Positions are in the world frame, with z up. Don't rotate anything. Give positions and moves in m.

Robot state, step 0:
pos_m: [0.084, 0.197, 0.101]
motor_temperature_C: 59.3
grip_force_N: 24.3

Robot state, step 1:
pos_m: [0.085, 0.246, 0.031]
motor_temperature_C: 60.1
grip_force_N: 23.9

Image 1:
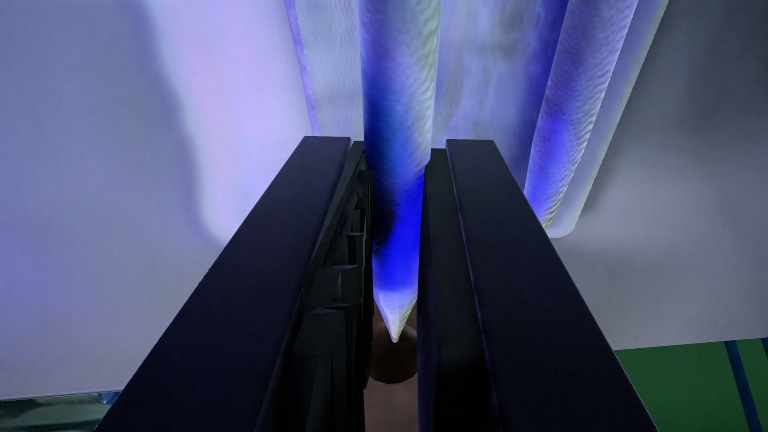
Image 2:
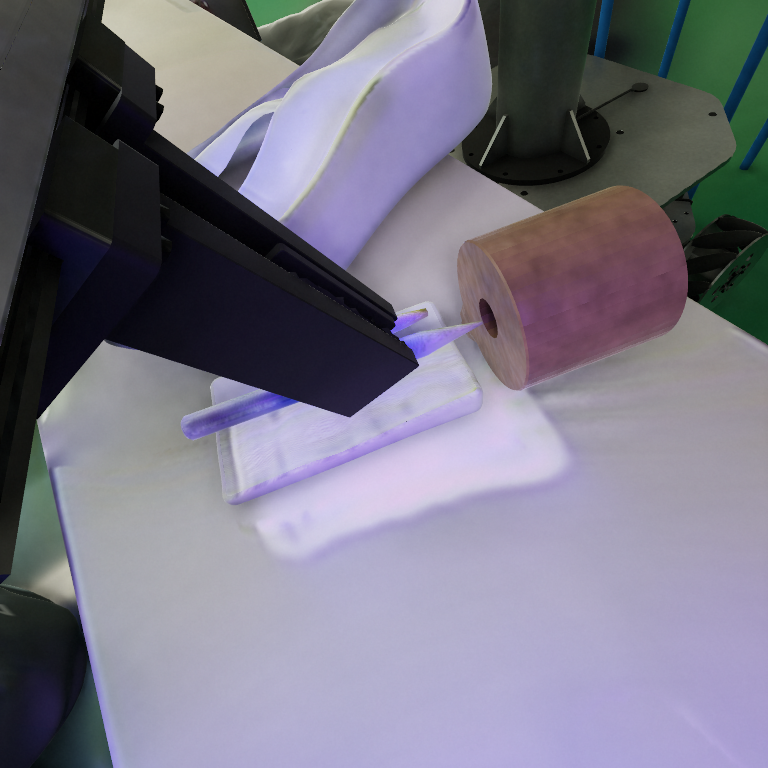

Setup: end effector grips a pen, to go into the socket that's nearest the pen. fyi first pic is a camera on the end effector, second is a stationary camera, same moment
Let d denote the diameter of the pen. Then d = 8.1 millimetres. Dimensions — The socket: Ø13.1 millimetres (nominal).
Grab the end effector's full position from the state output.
[0.085, 0.246, 0.031]
